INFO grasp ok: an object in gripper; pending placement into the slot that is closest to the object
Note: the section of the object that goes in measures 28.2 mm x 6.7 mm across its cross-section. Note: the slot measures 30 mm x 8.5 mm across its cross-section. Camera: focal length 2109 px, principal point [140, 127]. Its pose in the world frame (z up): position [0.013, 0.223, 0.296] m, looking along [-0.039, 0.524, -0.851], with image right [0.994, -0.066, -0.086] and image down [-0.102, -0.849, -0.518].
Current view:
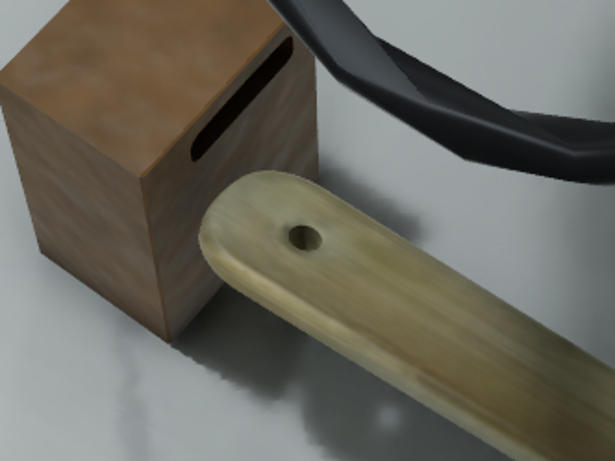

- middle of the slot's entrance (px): [242, 97]
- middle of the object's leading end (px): [218, 198]
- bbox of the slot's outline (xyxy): [190, 36, 293, 160]
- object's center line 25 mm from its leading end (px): [333, 271]
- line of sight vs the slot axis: 69°
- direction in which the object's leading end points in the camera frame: [-0.80, -0.51, 0.31]
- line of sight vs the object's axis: 75°
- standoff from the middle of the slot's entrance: 6.4 mm
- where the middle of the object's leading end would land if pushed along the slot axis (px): [191, 180]

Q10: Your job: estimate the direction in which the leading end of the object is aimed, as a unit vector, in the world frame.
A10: [-0.76, 0.65, 0.07]

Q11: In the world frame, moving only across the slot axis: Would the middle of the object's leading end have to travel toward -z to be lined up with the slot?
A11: no

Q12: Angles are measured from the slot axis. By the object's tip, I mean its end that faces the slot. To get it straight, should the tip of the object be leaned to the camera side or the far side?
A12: Lean it 5° to the far side.

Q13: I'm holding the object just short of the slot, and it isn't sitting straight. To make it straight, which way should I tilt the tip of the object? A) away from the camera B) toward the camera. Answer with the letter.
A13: A

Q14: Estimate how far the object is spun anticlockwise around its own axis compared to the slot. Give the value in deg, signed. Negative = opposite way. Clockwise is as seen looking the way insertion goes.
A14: -19

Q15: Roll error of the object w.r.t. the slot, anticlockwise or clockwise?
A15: clockwise

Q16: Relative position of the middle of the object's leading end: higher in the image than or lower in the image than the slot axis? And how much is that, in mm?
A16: 17.7 mm lower

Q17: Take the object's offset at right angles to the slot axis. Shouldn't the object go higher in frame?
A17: Yes
